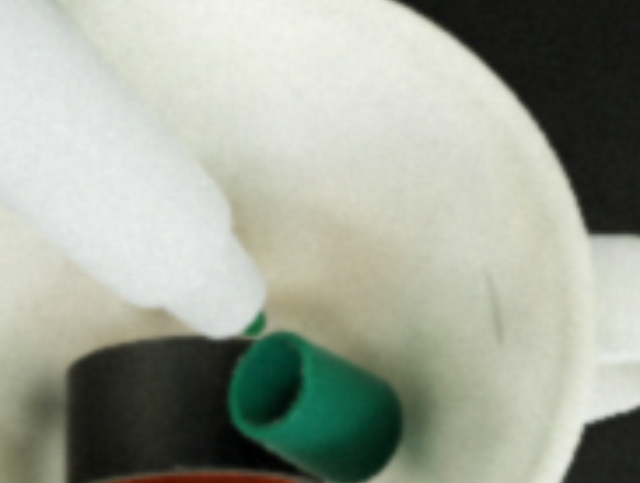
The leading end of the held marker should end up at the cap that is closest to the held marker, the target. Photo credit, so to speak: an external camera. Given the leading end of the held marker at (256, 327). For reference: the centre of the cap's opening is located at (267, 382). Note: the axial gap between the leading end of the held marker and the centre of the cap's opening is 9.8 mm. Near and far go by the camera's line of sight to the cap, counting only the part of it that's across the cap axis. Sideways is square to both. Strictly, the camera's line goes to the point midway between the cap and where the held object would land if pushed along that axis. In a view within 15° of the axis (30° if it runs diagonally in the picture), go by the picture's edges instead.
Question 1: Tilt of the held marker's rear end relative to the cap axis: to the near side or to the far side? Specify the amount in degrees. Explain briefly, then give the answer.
If it were straight, the held marker would be seen about 49° from end-on
It's seen about 42° from end-on
Its rear end leans 49 - 42 = 7° to the near side, so its leading end points to the far side
Answer: 7 deg to the near side
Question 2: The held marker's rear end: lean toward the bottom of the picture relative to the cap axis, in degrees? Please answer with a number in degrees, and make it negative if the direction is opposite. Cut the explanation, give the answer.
-7
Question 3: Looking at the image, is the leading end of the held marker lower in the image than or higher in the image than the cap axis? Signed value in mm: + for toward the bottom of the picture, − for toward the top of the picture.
-5.8
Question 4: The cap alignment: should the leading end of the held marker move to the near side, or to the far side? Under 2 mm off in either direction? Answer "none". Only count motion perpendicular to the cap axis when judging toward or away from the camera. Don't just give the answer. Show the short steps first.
Leading end at (256, 327), cap at (267, 382)
Gap along the axis ≈ 9.8 mm
Pushed straight in, it lands at (300, 355)
Its miss has a component of 13.1 px to the near side
Scale that way ≈ 4.82 px/mm
Offset = 13.1 / 4.82 = 2.7 mm
Answer: Far side
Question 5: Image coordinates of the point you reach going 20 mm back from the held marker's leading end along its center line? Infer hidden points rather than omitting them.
(175, 249)
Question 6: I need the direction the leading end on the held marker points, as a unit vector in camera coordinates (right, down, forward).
[0.52, 0.40, 0.75]
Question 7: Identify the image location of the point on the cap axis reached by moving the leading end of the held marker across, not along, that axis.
(223, 356)
